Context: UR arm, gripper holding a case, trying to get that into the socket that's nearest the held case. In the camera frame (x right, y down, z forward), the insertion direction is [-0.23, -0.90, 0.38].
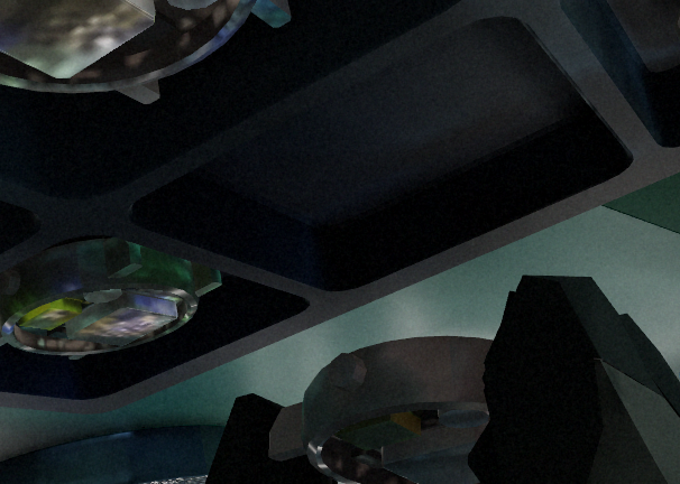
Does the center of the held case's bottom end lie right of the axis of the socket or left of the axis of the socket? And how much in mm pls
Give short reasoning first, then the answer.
Leading end at [434, 388], socket at [402, 188]
Gap along the axis ≈ 32.2 mm
Pushed straight in, it lands at [380, 189]
Its miss has a component of 21.8 px left
Scale that way ≈ 6.44 px/mm
Offset = 21.8 / 6.44 = 3.4 mm
Answer: Left, 3.4 mm

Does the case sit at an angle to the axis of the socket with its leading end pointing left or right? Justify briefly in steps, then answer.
Leading end at [434, 388]
10 mm back along its center line: [437, 456]
If it were straight, that would be at [453, 457]
The difference has a component of 14.4 px left
At about 7.32 px/mm, that's 14.4 / 7.32 = 2.0 mm
Its back end leans asin(2.0 / 10) = 12° that way, so its leading end points right
Answer: Right

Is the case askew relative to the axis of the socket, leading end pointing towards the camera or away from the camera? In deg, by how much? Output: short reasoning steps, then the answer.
If it were straight, the case would be seen about 78° from end-on
It's seen about 66° from end-on
Its back end leans 78 - 66 = 12° towards the camera, so its leading end points away from the camera
Answer: Away, 12°

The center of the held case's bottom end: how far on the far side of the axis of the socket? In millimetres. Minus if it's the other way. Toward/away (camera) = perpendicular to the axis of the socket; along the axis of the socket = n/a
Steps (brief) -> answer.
Leading end at [434, 388], socket at [402, 188]
Gap along the axis ≈ 32.2 mm
Pushed straight in, it lands at [380, 189]
Its miss has a component of 4.3 px towards the camera
Scale that way ≈ 2.7 px/mm
Offset = 4.3 / 2.7 = 1.6 mm
Answer: -1.6

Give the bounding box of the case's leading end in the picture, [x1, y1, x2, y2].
[307, 329, 563, 435]

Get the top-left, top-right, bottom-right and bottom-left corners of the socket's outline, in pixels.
[111, 215], [507, 4], [639, 166], [340, 294]

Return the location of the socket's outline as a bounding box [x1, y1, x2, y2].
[111, 4, 639, 294]

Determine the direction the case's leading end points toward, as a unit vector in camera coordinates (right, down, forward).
[-0.01, -0.84, 0.55]

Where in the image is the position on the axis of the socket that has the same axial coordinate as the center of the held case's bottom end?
[458, 384]
